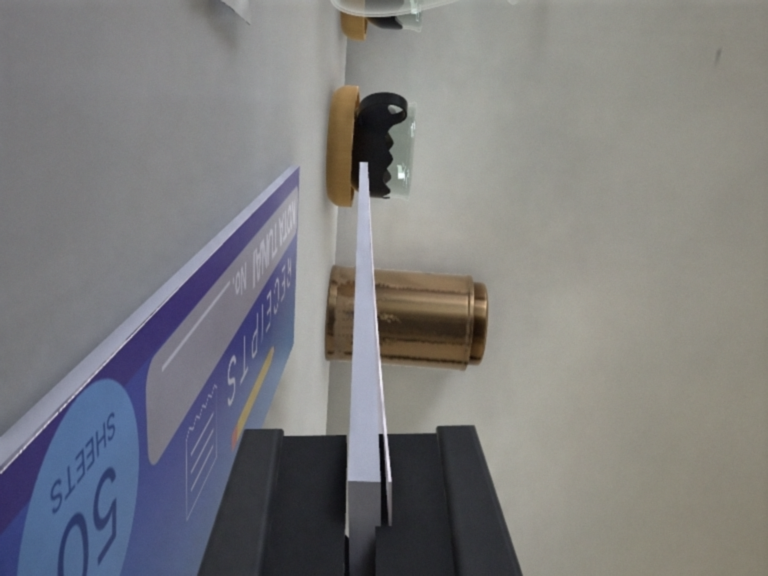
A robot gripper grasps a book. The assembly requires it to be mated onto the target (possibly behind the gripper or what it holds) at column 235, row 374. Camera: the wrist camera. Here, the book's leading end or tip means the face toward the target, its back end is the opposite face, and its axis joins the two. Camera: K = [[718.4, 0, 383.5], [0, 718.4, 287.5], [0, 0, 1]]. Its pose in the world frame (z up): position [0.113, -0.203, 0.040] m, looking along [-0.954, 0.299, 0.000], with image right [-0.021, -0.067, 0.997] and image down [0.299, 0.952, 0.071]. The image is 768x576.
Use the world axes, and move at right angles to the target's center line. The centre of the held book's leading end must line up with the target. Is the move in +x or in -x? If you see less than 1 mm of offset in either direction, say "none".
-x
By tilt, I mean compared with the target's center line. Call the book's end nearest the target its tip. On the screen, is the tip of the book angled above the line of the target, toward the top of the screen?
No
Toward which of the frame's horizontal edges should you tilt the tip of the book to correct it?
Toward the top edge
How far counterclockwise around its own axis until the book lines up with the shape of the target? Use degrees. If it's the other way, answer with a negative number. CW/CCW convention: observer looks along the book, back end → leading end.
1
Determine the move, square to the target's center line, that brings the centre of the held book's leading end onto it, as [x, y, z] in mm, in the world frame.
[-3.0, 7.5, 0.0]
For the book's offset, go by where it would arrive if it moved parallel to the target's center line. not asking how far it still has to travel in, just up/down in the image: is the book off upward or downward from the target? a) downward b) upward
b
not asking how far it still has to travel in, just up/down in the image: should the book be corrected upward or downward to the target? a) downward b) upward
a
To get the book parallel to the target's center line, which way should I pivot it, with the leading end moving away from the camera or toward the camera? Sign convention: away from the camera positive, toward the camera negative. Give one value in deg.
1
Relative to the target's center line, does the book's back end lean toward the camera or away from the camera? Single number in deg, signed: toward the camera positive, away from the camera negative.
-1
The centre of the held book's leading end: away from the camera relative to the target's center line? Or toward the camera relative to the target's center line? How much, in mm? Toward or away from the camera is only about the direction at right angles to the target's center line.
5.8 mm toward
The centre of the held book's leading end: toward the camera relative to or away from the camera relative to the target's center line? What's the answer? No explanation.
Toward
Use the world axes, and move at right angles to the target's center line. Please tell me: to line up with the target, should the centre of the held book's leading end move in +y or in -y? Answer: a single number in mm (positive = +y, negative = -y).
7.5
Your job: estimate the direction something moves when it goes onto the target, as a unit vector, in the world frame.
[0.00, 0.00, -1.00]
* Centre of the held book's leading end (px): (359, 365)
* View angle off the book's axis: 89°
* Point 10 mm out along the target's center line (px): (267, 376)
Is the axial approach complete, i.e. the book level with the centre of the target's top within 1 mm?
No
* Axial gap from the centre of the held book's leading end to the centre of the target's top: 38.9 mm
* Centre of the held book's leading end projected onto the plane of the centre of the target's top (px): (233, 356)
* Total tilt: 5°
